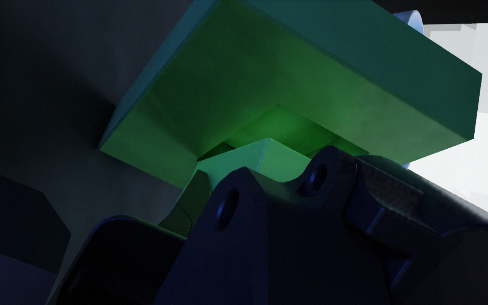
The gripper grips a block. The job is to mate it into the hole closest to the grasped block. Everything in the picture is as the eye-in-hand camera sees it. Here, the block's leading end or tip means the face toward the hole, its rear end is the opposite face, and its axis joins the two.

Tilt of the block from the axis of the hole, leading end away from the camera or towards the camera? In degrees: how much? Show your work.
Leading end at (263, 167)
10 mm back along its center line: (253, 194)
If it were straight, that would be at (255, 193)
The difference has a component of 1.5 px away from the camera
At about 1.07 px/mm, that's 1.5 / 1.07 = 1.4 mm
Its rear end leans asin(1.4 / 10) = 8° that way, so its leading end points towards the camera
Answer: towards, 8°
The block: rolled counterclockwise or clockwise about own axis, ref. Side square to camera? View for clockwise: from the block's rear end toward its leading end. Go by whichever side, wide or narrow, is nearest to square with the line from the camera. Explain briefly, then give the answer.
Across its leading end, its midline runs from (228, 150) to (297, 184)
Square to the camera, that would run from (224, 153) to (302, 182)
So it's rolled about 22° clockwise
Answer: clockwise
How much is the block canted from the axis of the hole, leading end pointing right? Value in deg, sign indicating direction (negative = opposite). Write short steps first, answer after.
Leading end at (263, 167)
10 mm back along its center line: (253, 194)
If it were straight, that would be at (255, 193)
The difference has a component of 1.4 px left
At about 2.95 px/mm, that's 1.4 / 2.95 = 0.5 mm
Its rear end leans asin(0.5 / 10) = 3° that way, so its leading end points right
Answer: +3
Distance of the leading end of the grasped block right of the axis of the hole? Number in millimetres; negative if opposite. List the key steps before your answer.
Leading end at (263, 167), hole at (272, 157)
Gap along the axis ≈ 5.0 mm
Pushed straight in, it lands at (267, 155)
Its miss has a component of 5.7 px left
Scale that way ≈ 2.87 px/mm
Offset = 5.7 / 2.87 = 2.0 mm
Answer: -2.0
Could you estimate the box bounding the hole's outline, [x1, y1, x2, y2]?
[195, 102, 370, 196]
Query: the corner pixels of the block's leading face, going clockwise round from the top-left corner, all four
(197, 160), (268, 136), (346, 176), (259, 190)
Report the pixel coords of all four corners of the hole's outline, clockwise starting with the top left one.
(195, 160), (278, 102), (370, 153), (268, 196)
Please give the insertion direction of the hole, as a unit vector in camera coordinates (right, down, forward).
[0.29, -0.86, 0.42]
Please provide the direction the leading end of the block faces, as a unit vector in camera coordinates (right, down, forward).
[0.34, -0.90, 0.29]
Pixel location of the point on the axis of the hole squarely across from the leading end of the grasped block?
(268, 169)
